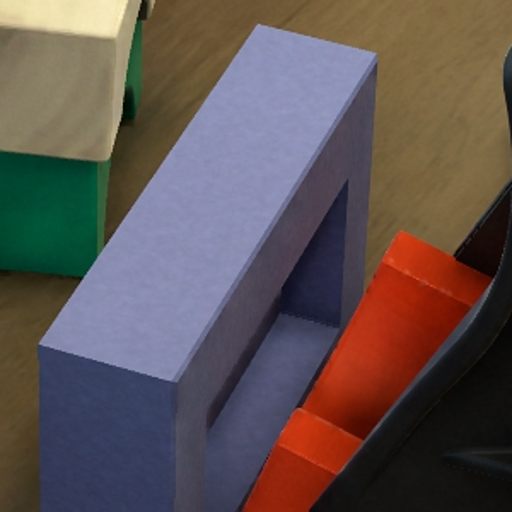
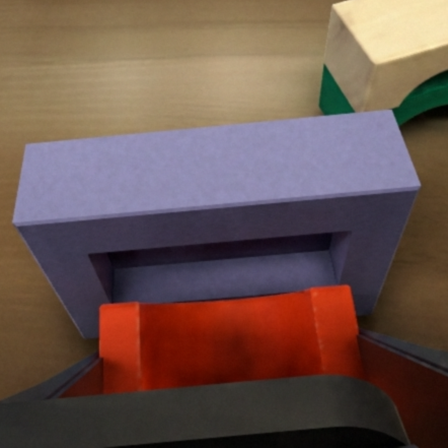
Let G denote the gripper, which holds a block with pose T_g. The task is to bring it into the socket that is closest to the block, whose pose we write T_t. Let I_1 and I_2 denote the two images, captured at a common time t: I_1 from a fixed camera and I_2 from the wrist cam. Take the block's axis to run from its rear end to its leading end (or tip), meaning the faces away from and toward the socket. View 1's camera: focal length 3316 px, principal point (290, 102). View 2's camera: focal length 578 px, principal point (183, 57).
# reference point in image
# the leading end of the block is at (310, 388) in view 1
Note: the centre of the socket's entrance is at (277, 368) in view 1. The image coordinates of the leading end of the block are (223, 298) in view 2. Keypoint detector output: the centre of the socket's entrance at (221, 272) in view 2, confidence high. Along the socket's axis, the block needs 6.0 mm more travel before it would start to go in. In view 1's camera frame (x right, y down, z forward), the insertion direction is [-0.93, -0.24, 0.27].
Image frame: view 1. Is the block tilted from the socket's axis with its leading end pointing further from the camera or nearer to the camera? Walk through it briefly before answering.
If it were straight, the block would be seen about 76° from end-on
It's seen about 88° from end-on
Its rear end leans 88 - 76 = 12° further from the camera, so its leading end points nearer to the camera
Final answer: nearer
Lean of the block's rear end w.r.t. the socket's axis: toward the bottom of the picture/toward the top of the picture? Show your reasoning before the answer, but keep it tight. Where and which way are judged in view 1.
Leading end at (310, 388)
10 mm back along its center line: (364, 416)
If it were straight, that would be at (368, 403)
The difference has a component of 13.6 px toward the bottom of the picture
At about 6.12 px/mm, that's 13.6 / 6.12 = 2.2 mm
Its rear end leans asin(2.2 / 10) = 13° that way, so its leading end points toward the top of the picture
Final answer: down
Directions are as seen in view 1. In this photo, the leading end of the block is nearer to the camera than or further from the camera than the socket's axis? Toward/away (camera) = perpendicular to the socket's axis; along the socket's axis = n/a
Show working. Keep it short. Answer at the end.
View 1: leading end at (310, 388), socket at (277, 368)
View 2: leading end at (223, 298), socket at (221, 272)
Let g be the gap along the axis, d the offset away from view 1's camera, and s the offset downward in view 1
s ≈ 1.7 mm
In view 1 it looks 6.2 mm out along the axis: 0.97 g + 0.25 d = 6.2
In view 2 it looks -0.2 mm across the axis (right is positive): 0.74 d - 0.68 s = -0.2
Solving: g = 6.1 mm, d = 1.3 mm
Final answer: further
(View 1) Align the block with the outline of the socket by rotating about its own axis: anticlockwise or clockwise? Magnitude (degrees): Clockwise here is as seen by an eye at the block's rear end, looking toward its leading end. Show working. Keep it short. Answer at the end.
Across its leading end, its midline runs from (283, 444) to (339, 329)
Matched to the socket, that would run from (284, 443) to (338, 330)
So it's rolled about 1° clockwise
Final answer: 1 degree anticlockwise
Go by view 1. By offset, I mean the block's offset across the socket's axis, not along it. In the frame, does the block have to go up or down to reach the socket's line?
It has to go up in the frame.
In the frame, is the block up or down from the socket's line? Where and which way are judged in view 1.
It's down from the line in the frame.
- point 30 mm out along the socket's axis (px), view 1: (450, 415)
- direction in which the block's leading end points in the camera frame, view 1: [-0.88, -0.47, 0.09]
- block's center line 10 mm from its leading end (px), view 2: (227, 341)
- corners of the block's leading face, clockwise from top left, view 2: (99, 302), (350, 284), (329, 295), (117, 310)
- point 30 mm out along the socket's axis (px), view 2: (234, 401)
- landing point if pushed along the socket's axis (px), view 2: (221, 275)
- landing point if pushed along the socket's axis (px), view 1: (276, 378)
